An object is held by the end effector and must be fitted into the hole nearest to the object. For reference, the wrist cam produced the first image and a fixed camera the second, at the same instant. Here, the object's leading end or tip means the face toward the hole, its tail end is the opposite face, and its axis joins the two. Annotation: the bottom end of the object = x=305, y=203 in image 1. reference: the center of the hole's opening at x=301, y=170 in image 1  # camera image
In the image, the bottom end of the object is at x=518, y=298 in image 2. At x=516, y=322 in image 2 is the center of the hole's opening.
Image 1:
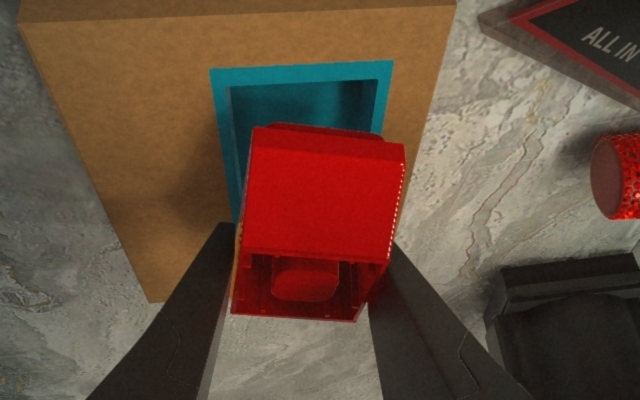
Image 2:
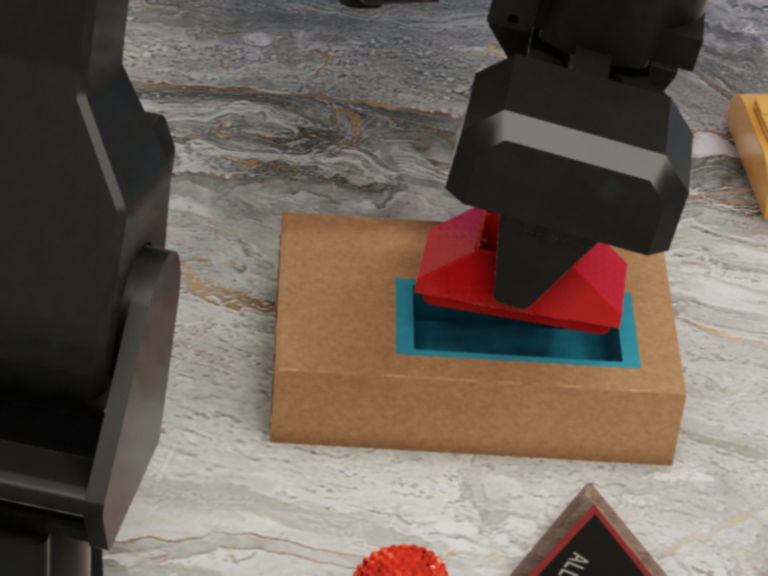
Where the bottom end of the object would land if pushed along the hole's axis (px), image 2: x=515, y=322
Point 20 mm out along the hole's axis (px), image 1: x=308, y=238
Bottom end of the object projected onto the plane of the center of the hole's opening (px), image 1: x=301, y=171
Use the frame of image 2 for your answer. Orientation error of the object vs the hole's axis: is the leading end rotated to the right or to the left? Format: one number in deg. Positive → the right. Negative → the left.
-1
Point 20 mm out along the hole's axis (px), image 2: x=523, y=272
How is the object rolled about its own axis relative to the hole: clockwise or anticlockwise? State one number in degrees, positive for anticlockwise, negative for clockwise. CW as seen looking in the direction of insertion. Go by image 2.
-9
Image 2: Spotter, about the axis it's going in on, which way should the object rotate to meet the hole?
Counterclockwise
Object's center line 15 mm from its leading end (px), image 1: x=304, y=255
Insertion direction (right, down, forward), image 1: [-0.10, -0.84, 0.54]
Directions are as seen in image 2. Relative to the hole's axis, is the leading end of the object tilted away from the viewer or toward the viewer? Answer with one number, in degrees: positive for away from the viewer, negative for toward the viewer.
-5
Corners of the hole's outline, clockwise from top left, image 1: x=224, y=86, x=378, y=78, x=355, y=229, x=245, y=237
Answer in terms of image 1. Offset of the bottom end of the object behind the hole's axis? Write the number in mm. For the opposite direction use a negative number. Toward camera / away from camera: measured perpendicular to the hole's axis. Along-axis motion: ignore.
0.3
